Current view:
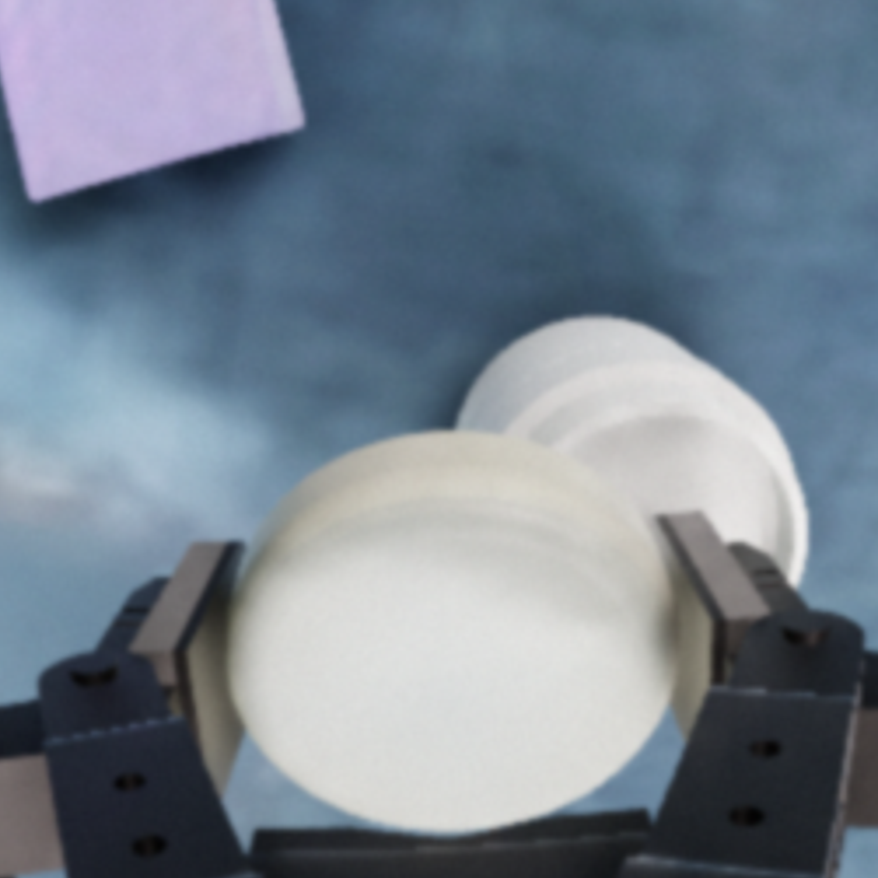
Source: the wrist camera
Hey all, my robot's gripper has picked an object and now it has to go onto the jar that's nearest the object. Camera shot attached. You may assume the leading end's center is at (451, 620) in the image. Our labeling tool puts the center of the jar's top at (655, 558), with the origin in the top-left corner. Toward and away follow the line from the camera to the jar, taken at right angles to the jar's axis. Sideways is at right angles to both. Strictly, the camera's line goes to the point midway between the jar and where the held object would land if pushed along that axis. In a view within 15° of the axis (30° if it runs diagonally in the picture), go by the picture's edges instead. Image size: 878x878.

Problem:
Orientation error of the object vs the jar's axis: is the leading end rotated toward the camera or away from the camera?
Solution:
Toward

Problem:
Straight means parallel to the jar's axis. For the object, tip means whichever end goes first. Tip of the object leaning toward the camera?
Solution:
Yes

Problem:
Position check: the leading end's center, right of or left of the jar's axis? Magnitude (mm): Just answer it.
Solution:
Left, 28 mm

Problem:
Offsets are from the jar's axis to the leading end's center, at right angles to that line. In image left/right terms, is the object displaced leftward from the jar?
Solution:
Yes

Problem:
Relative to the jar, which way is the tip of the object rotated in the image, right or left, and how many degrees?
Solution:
Right, 7 degrees

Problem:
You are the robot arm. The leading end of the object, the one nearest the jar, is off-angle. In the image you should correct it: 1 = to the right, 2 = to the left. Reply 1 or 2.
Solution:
2
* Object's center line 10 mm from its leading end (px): (453, 670)
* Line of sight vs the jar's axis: 27 degrees
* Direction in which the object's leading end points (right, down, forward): [0.02, -0.38, 0.93]
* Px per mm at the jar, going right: 7.4
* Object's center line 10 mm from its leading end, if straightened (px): (457, 656)
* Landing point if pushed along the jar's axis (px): (447, 595)
